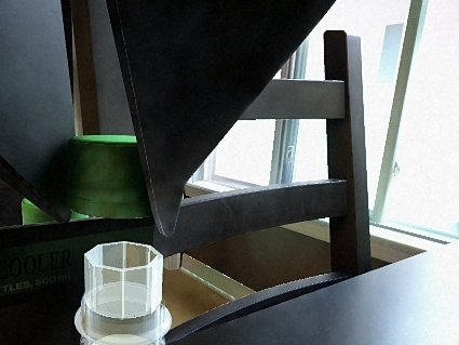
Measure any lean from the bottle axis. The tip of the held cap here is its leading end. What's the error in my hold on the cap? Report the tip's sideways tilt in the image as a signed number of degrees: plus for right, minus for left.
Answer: -2°
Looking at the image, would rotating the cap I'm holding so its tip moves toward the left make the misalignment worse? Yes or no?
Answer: Yes
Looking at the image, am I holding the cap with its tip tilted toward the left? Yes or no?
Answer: Yes
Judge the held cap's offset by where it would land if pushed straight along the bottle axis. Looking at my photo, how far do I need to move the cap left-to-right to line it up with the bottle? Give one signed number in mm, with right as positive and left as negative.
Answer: +1.5 mm
